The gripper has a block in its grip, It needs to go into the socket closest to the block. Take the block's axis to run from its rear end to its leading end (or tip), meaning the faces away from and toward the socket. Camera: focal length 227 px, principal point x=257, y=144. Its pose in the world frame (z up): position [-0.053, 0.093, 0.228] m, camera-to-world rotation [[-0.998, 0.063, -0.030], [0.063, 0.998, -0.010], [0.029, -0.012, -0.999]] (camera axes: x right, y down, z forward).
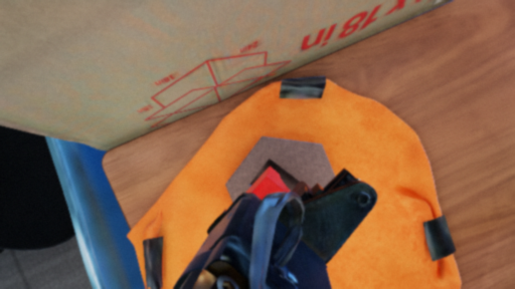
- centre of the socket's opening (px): x=285, y=192
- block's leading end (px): x=285, y=204
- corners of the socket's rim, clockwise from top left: x=269, y=158, x=322, y=198, x=302, y=225, x=248, y=185
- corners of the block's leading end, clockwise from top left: x=269, y=165, x=327, y=216, x=301, y=242, x=245, y=192
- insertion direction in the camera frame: [-0.03, 0.01, 1.00]
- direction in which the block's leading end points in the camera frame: [0.11, -0.12, 0.99]

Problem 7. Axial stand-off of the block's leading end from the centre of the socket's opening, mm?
Unclear from nearly end-on: roughly 23 to 44 mm. A look from the side would help.
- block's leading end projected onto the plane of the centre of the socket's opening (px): x=281, y=197

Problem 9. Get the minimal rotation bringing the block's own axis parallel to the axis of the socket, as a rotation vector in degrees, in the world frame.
[7, -8, 0]

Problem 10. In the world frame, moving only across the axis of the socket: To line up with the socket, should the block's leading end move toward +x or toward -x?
-x

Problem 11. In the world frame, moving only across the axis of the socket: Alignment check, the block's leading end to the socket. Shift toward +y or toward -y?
-y

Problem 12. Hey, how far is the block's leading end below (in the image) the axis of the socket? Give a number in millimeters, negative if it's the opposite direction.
4.4

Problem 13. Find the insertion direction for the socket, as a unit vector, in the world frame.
[0.00, 0.00, -1.00]

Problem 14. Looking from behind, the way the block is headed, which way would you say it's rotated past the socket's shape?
Clockwise.

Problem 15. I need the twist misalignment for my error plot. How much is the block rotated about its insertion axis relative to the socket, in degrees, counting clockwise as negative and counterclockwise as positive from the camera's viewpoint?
-4°

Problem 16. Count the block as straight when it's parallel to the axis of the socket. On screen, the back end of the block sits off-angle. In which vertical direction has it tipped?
Down

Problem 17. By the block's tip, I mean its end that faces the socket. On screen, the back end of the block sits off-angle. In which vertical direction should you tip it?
Up
